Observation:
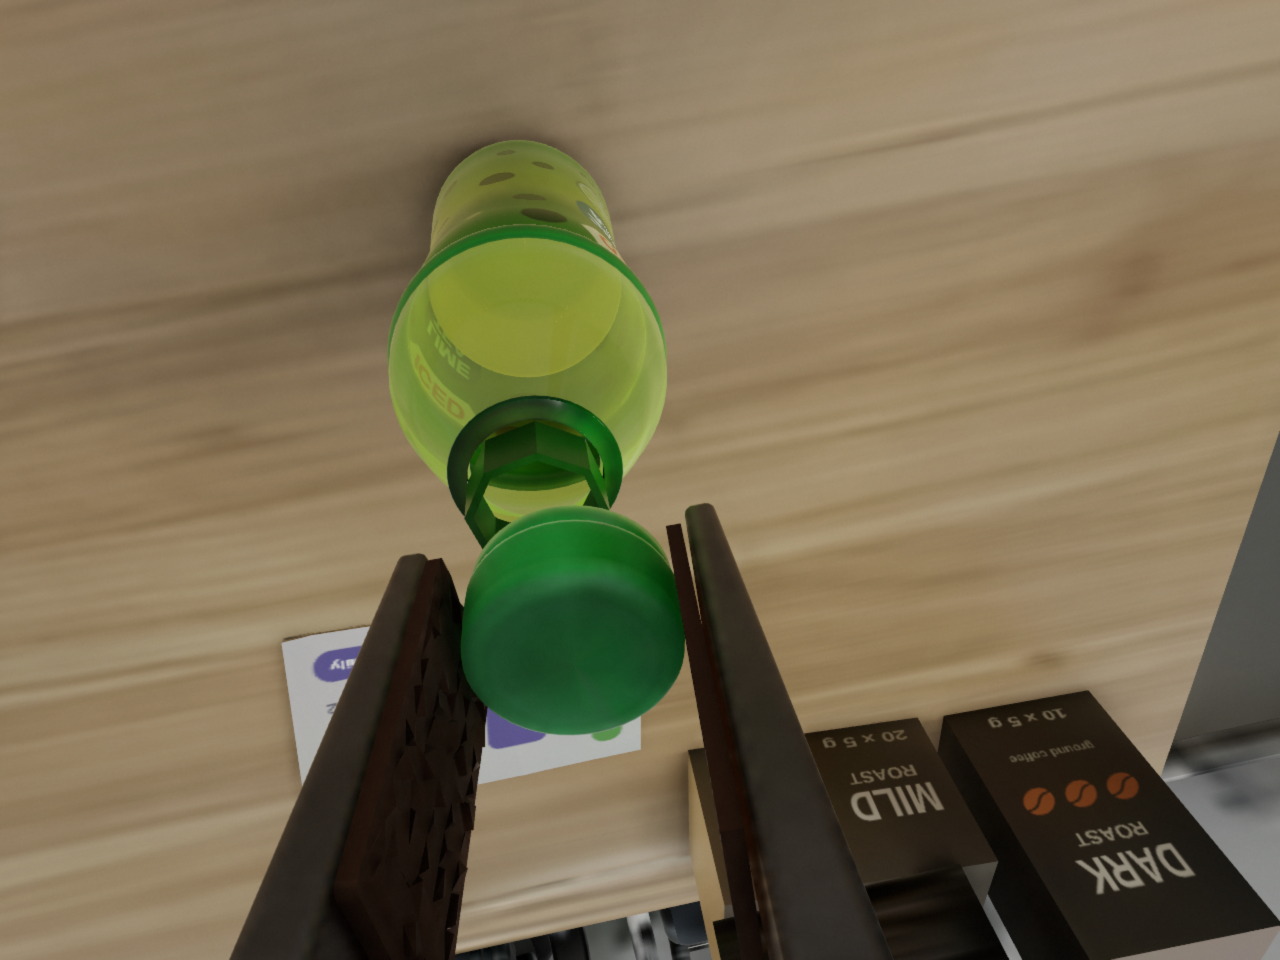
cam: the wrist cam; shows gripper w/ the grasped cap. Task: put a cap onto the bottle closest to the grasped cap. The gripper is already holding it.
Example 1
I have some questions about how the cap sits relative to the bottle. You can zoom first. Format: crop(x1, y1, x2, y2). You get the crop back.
crop(300, 300, 740, 740)
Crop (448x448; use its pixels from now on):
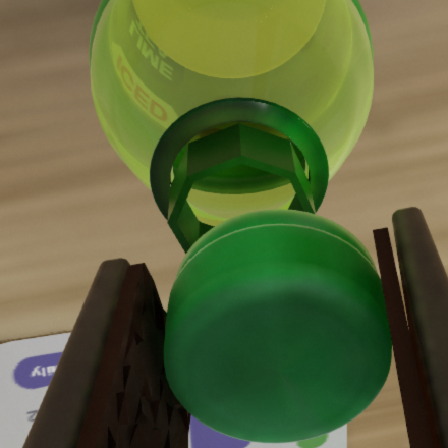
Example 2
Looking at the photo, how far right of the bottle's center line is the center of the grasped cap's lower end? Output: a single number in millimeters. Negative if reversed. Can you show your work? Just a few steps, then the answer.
Leading end at (278, 293), bottle at (242, 220)
Gap along the axis ≈ 23.1 mm
Pushed straight on, it lands at (268, 206)
Its miss has a component of 27.3 px right
Scale that way ≈ 6.01 px/mm
Offset = 27.3 / 6.01 = 4.5 mm
So: 4.5
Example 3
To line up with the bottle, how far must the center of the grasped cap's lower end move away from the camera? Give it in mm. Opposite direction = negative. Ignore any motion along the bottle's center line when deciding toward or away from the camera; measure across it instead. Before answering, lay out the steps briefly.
Leading end at (278, 293), bottle at (242, 220)
Gap along the axis ≈ 23.1 mm
Pushed straight on, it lands at (268, 206)
Its miss has a component of 11.9 px closer to the camera
Scale that way ≈ 4.98 px/mm
Offset = 11.9 / 4.98 = 2.4 mm
So: 2.4
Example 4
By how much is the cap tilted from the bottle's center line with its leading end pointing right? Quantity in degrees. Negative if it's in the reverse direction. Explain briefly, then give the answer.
Leading end at (278, 293)
10 mm back along its center line: (279, 342)
If it were straight, that would be at (283, 341)
The difference has a component of 4.1 px left
At about 7.59 px/mm, that's 4.1 / 7.59 = 0.5 mm
Its back end leans asin(0.5 / 10) = 3° that way, so its leading end points right
So: 3
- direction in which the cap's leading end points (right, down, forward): [-0.08, -0.52, 0.85]
